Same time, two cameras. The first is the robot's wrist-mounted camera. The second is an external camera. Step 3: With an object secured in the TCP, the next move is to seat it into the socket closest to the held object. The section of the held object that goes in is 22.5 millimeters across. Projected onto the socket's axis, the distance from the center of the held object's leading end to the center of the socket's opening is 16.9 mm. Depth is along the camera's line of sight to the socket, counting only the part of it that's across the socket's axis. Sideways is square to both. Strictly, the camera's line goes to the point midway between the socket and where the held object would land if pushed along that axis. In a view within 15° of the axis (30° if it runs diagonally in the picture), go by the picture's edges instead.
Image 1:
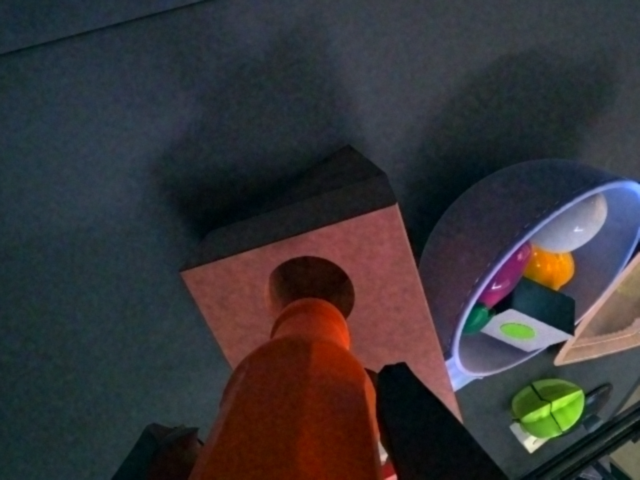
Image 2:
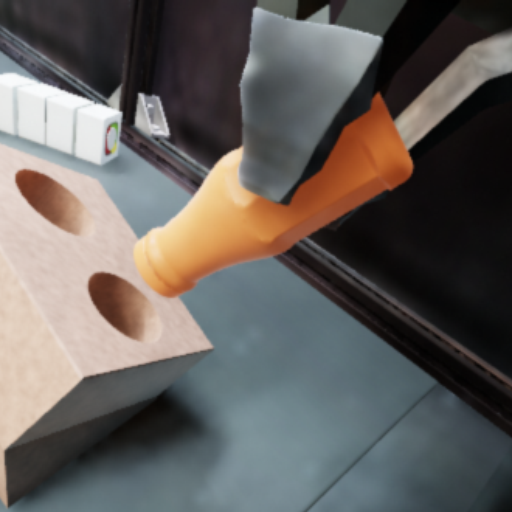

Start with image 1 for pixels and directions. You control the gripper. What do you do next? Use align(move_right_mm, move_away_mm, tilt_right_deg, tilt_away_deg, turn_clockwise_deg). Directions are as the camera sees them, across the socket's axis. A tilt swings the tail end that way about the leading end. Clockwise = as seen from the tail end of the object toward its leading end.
align(-1.8, -0.5, 1, 13, 0)
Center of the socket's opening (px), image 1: [309, 296]
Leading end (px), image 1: [311, 331]
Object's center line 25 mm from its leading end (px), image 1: [304, 378]
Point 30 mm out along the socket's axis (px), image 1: [299, 360]
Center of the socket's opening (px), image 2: [127, 306]
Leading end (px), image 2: [158, 269]
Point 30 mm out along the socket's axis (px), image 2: [192, 245]
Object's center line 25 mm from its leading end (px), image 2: [221, 228]
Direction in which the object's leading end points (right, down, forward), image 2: [-0.82, 0.40, 0.42]
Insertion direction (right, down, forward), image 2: [-0.75, 0.59, 0.31]
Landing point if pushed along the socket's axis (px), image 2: [122, 303]
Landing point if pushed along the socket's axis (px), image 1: [314, 299]
